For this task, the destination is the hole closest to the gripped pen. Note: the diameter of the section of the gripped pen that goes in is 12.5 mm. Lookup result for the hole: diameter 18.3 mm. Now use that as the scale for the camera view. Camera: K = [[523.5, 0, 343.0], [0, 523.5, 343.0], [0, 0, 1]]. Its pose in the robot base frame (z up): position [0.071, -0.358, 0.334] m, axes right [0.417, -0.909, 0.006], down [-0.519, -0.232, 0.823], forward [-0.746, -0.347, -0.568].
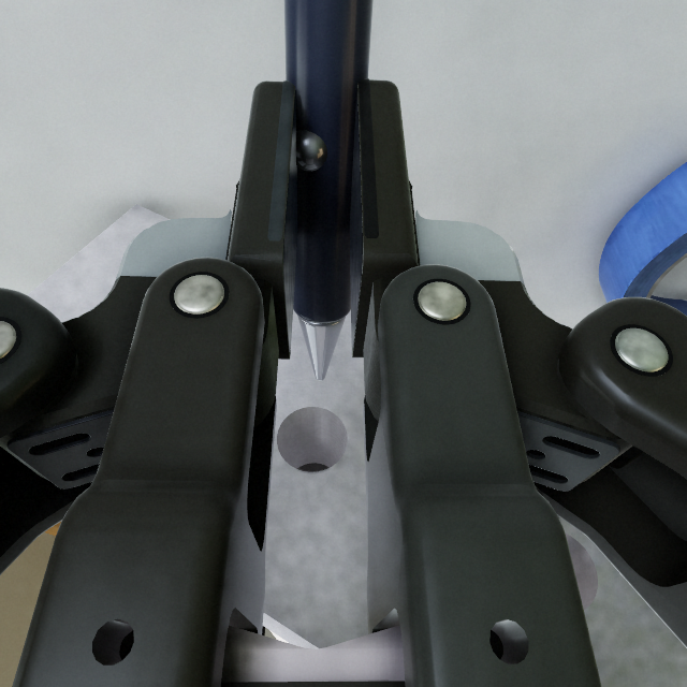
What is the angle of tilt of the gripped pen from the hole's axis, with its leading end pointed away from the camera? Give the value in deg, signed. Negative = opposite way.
-16

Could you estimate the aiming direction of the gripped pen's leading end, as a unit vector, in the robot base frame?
[-0.89, -0.36, 0.28]

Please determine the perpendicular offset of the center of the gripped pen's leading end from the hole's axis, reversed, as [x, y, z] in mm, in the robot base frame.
[-0.8, 1.9, 4.2]

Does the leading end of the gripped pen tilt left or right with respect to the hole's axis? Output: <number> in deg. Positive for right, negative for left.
-1

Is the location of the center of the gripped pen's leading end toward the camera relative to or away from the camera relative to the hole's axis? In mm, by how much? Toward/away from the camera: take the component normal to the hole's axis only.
Away, 4 mm

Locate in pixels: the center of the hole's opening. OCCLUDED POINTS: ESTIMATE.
[312, 438]

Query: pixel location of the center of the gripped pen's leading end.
[320, 378]

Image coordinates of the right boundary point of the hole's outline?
[347, 437]

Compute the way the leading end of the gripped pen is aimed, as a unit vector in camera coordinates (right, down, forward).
[-0.04, 0.77, 0.63]

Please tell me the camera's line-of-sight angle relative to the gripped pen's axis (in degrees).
47 deg

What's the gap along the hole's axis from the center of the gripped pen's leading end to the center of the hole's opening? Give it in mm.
23 mm

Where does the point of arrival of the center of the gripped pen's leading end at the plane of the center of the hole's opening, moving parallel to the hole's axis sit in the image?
[320, 423]

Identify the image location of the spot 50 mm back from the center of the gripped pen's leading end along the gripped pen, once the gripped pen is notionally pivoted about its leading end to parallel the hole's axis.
[319, 205]
